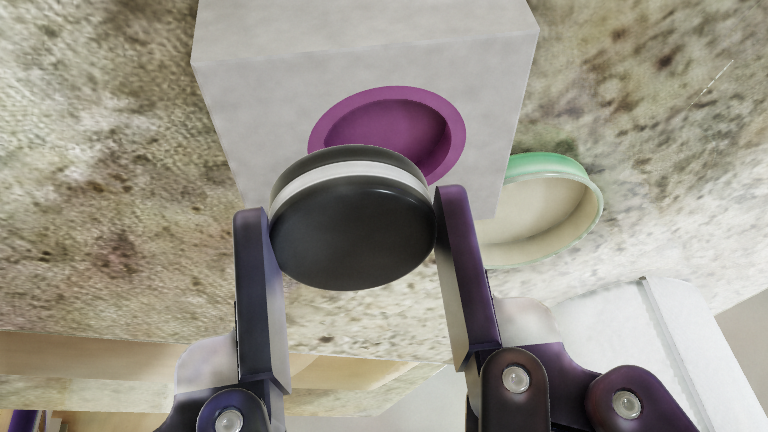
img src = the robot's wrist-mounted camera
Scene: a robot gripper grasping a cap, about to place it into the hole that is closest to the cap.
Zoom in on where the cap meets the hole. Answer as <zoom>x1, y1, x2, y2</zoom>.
<zoom>130, 0, 510, 380</zoom>
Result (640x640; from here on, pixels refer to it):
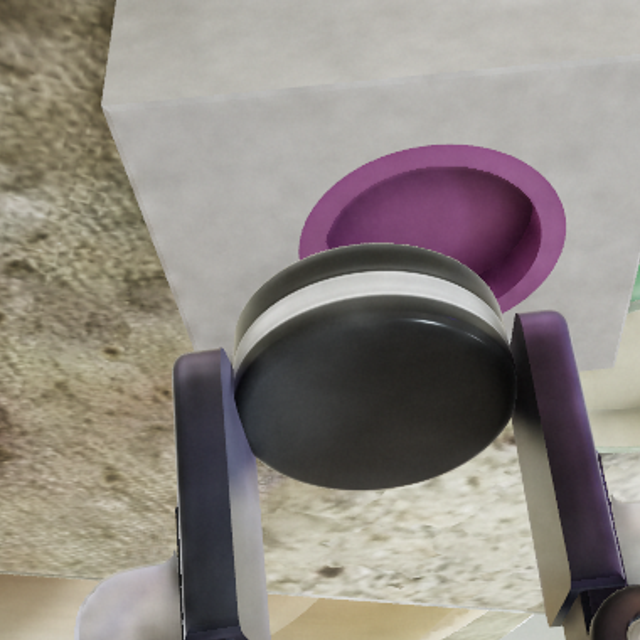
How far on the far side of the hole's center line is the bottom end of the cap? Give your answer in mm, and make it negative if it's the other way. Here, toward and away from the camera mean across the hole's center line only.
-19.7
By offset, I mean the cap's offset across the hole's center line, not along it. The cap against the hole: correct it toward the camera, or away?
away
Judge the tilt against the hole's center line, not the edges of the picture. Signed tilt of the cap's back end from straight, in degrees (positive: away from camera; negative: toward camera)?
-3.5°
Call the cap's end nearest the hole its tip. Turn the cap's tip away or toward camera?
toward
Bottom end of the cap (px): [370, 341]
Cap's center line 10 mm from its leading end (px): [376, 393]
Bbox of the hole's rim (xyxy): [324, 166, 540, 320]
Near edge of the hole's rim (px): [425, 167]
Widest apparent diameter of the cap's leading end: 269 px
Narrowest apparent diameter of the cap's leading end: 179 px
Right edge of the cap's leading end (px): [501, 320]
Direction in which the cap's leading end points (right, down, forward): [-0.13, -0.76, 0.64]
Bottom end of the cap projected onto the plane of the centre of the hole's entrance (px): [352, 182]
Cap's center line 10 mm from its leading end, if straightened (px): [376, 395]
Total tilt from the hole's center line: 3.6 deg
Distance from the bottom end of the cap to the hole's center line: 23.4 mm
